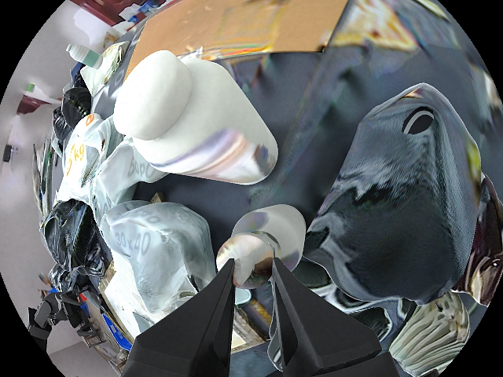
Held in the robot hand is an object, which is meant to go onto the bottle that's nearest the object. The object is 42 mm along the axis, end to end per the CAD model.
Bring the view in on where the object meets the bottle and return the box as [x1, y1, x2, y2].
[180, 200, 290, 310]
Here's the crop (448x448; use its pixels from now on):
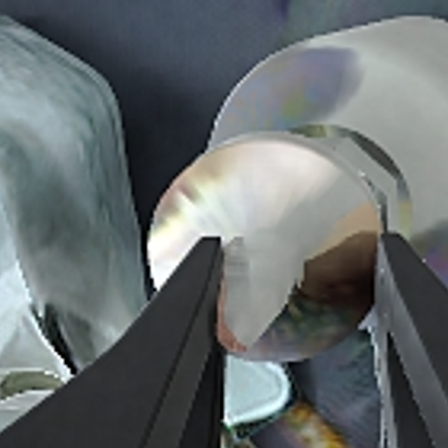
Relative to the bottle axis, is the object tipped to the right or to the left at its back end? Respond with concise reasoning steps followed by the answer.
Leading end at (273, 234)
30 mm back along its center line: (248, 301)
If it were straight, that would be at (201, 301)
The difference has a component of 46.5 px to the right
At about 6.98 px/mm, that's 46.5 / 6.98 = 6.7 mm
Its back end leans asin(6.7 / 30) = 13° that way, so its leading end points to the left
Final answer: right
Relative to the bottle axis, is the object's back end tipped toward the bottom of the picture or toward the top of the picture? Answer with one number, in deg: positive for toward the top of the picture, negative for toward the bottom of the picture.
2
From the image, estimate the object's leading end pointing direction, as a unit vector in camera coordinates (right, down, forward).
[0.09, 0.07, 0.99]
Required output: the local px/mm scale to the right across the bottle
5.4
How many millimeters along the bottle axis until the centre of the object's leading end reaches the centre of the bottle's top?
6.9 mm
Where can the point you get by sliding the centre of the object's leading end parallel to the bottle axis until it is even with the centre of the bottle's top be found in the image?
(286, 222)
